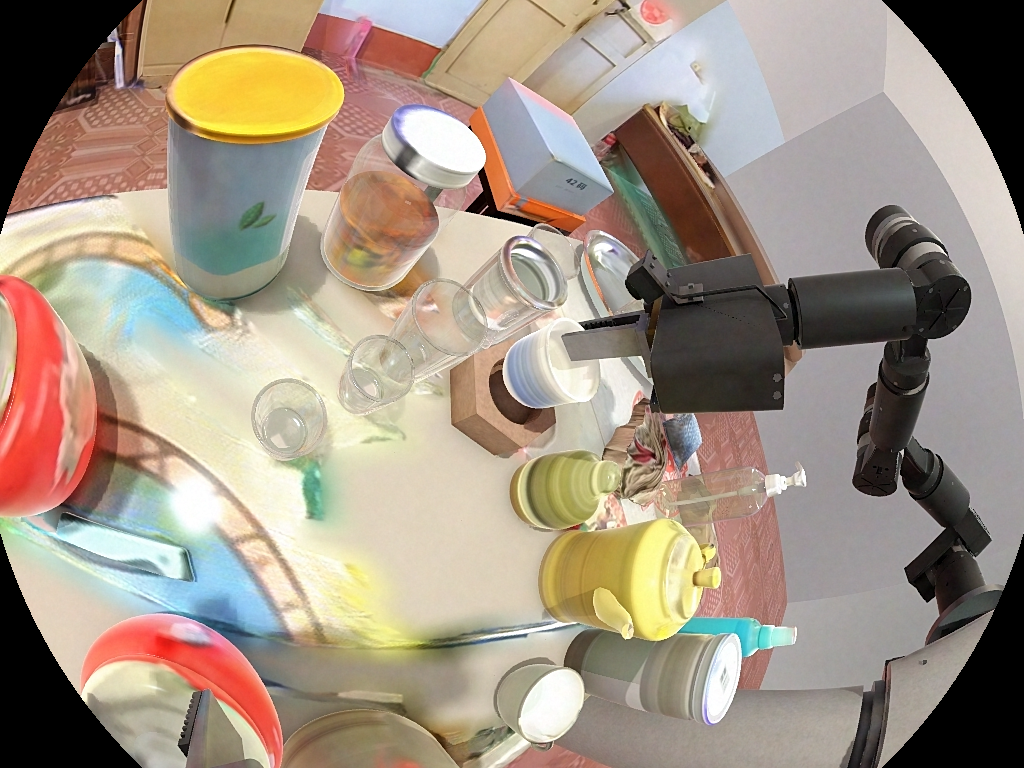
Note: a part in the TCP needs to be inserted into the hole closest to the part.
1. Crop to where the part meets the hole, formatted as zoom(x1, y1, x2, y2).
zoom(420, 290, 610, 480)
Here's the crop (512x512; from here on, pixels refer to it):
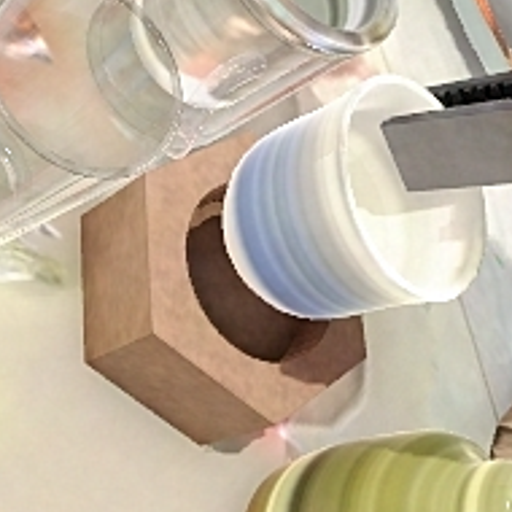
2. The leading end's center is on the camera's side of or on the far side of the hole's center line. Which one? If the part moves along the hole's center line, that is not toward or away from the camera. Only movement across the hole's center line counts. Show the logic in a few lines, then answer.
Leading end at (271, 236), hole at (263, 269)
Gap along the axis ≈ 19.7 mm
Pushed straight in, it lands at (232, 256)
Its miss has a component of 22.6 px towards the camera
Scale that way ≈ 2.25 px/mm
Offset = 22.6 / 2.25 = 10.0 mm
Final answer: camera's side
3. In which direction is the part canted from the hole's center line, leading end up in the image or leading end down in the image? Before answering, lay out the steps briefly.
Leading end at (271, 236)
50 mm back along its center line: (398, 192)
If it were straight, that would be at (389, 177)
The difference has a component of 17.7 px down in the image
At about 3.7 px/mm, that's 17.7 / 3.7 = 4.8 mm
Its tail end leans asin(4.8 / 50) = 6° that way, so its leading end points up in the image
Final answer: up
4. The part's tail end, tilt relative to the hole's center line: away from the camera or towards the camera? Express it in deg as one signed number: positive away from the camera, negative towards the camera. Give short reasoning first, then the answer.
If it were straight, the part would be seen about 46° from end-on
It's seen about 47° from end-on
Its tail end leans 47 - 46 = 1° away from the camera, so its leading end points towards the camera
Final answer: 1
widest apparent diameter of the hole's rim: 191 px
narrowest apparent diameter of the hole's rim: 137 px
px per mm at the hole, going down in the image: 3.1
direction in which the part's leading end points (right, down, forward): [-0.67, 0.23, 0.70]
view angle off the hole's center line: 44°
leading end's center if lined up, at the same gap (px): (304, 251)
